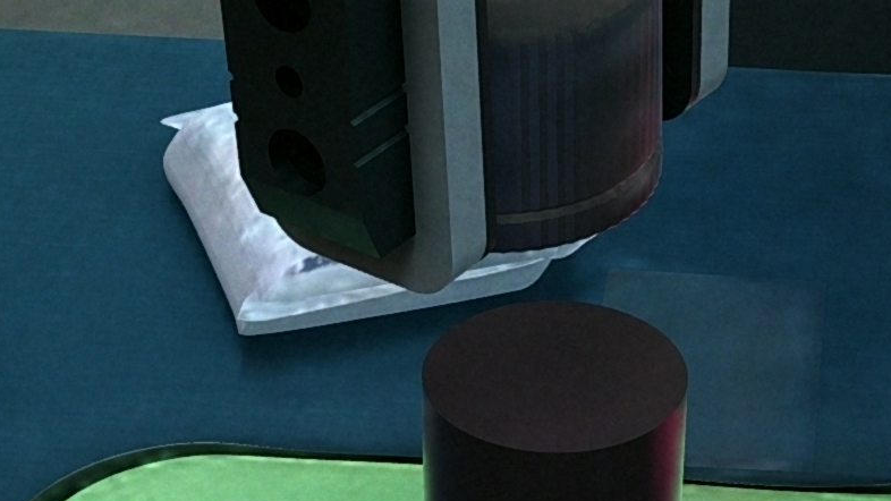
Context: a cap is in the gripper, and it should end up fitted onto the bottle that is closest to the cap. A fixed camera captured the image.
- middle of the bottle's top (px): (554, 372)
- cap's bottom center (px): (494, 168)
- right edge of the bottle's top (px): (689, 372)
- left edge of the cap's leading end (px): (326, 170)
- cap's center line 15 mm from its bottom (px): (491, 32)
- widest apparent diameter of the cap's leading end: 335 px
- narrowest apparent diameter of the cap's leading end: 171 px
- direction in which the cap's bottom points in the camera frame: [0.00, 0.81, 0.59]
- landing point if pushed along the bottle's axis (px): (497, 381)
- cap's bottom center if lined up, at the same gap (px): (555, 161)
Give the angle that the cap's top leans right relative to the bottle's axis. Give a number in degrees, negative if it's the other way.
0
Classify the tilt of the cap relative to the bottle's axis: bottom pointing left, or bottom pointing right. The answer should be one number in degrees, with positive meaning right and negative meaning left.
0
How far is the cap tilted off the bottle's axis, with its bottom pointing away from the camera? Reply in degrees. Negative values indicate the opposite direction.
1
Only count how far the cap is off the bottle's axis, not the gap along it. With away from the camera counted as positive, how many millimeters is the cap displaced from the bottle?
-2 mm
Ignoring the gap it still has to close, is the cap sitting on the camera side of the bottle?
Yes
